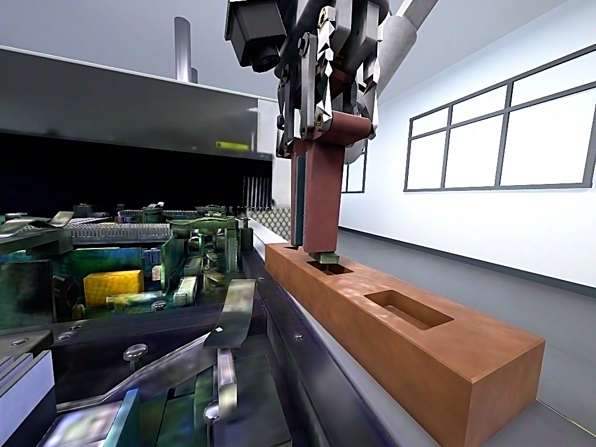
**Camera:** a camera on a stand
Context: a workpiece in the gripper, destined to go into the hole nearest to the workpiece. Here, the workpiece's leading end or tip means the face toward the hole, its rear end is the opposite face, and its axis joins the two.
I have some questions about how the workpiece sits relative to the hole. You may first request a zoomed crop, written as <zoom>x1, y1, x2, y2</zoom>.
<zoom>270, 210, 370, 310</zoom>
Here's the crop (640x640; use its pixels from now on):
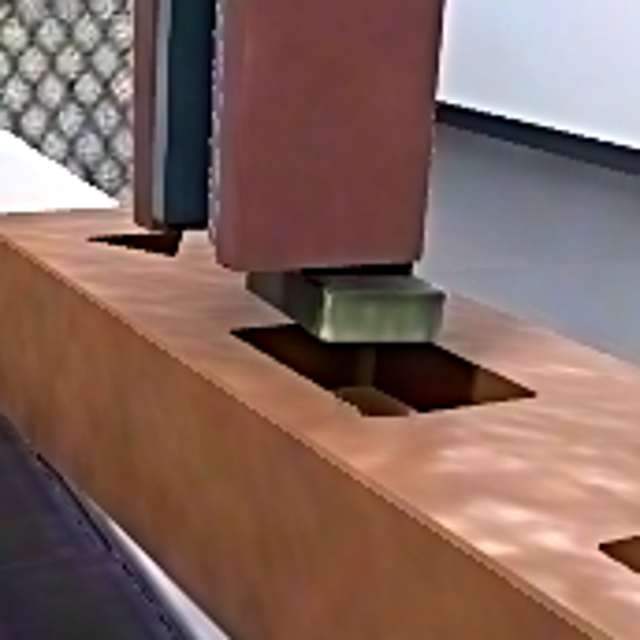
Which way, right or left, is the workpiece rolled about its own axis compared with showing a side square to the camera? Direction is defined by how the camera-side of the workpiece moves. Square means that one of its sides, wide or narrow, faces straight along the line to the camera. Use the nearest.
right
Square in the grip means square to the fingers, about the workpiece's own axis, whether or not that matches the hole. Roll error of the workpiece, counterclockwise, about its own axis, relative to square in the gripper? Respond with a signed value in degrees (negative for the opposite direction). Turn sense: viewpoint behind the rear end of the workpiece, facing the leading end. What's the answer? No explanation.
-6.2
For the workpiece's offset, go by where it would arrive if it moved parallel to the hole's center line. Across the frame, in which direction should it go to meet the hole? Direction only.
right
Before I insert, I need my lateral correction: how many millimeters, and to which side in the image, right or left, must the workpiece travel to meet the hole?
3.9 mm, right
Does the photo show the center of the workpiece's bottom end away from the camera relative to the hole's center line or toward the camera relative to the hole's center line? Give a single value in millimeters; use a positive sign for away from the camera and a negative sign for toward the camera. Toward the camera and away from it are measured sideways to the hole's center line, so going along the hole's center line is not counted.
+5.0
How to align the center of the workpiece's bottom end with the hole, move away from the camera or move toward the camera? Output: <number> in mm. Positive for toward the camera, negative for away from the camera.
+5.0
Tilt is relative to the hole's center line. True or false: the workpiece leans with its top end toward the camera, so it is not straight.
False
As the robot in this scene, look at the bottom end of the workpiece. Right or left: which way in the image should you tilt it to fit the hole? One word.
right
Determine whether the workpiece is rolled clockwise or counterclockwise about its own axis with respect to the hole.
clockwise
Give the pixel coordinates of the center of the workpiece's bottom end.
x=338, y=312
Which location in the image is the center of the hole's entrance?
x=374, y=361
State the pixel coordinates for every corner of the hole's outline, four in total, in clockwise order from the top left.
x=225, y=330, x=373, y=315, x=544, y=395, x=376, y=419
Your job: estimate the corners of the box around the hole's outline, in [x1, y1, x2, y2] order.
[225, 315, 544, 419]
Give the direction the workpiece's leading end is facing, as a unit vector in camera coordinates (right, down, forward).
[-0.08, 0.99, 0.06]
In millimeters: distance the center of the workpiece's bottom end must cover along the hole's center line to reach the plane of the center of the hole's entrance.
3.4 mm
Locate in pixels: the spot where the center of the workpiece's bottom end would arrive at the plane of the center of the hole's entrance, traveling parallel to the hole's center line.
x=336, y=344
